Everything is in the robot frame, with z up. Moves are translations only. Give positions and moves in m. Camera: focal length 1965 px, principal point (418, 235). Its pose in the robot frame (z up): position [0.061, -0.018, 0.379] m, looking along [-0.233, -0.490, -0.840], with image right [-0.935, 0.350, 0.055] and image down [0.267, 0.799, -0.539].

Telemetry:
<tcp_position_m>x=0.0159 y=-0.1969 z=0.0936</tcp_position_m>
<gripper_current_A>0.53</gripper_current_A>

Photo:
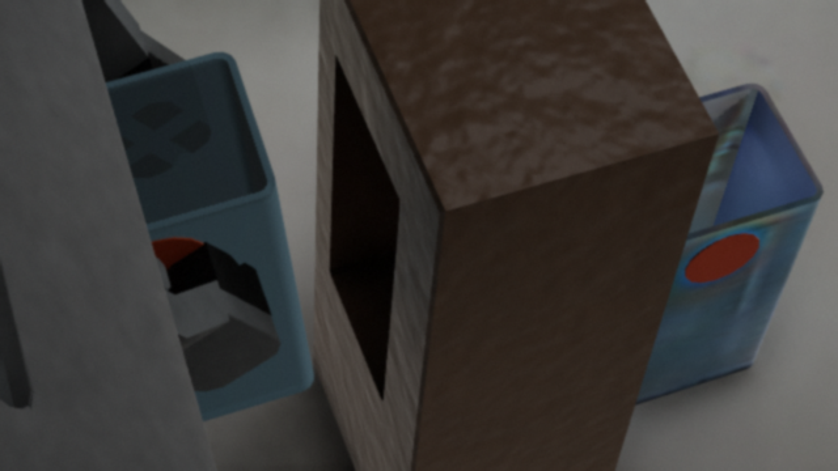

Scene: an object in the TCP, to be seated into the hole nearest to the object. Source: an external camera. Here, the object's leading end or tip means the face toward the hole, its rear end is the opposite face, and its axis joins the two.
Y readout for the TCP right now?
-0.1969
